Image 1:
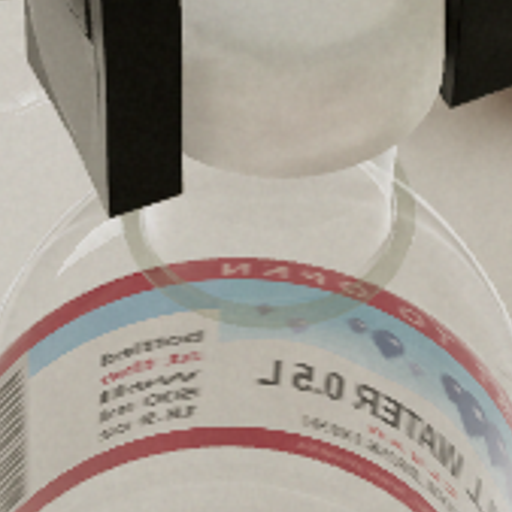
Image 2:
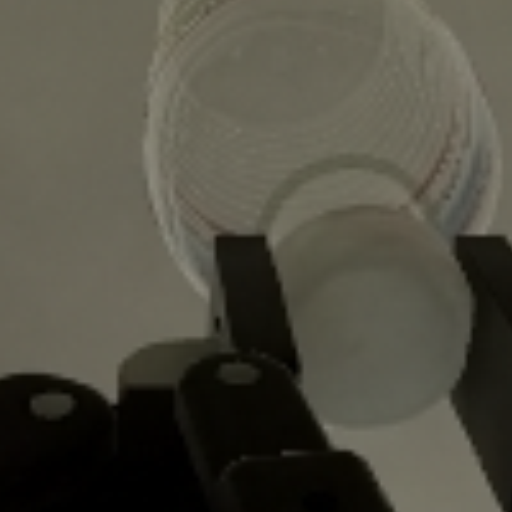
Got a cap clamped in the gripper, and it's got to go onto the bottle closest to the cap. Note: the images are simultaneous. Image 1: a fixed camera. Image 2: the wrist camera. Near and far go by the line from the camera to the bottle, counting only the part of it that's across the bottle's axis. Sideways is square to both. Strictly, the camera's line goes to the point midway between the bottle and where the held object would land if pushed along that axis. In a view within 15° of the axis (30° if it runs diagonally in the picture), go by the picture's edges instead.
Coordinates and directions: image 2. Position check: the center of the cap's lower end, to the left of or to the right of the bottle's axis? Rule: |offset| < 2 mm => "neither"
neither
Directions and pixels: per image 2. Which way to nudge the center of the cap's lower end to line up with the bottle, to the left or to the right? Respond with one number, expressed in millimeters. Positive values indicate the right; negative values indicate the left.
1.5
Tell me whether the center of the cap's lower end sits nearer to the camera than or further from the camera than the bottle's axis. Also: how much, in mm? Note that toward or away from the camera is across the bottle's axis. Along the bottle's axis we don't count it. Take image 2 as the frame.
Further, 0.7 mm
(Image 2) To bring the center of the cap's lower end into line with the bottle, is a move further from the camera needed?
No
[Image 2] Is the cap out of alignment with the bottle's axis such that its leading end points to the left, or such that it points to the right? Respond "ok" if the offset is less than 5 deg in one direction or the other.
ok
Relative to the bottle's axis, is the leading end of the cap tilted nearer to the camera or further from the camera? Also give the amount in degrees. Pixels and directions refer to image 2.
Nearer, 4 deg
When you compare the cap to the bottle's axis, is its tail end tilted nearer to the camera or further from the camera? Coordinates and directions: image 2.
Further
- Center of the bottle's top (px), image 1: (273, 134)
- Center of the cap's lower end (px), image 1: (284, 64)
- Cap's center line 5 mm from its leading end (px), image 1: (283, 24)
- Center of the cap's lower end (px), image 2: (357, 302)
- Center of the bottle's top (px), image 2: (358, 272)
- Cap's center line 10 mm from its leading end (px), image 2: (371, 337)
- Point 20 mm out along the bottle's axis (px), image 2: (380, 332)
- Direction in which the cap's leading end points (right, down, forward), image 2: [0.01, -0.33, 0.94]
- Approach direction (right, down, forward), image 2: [0.05, -0.28, 0.96]
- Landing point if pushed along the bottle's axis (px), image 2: (349, 281)
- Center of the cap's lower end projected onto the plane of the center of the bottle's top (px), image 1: (279, 121)
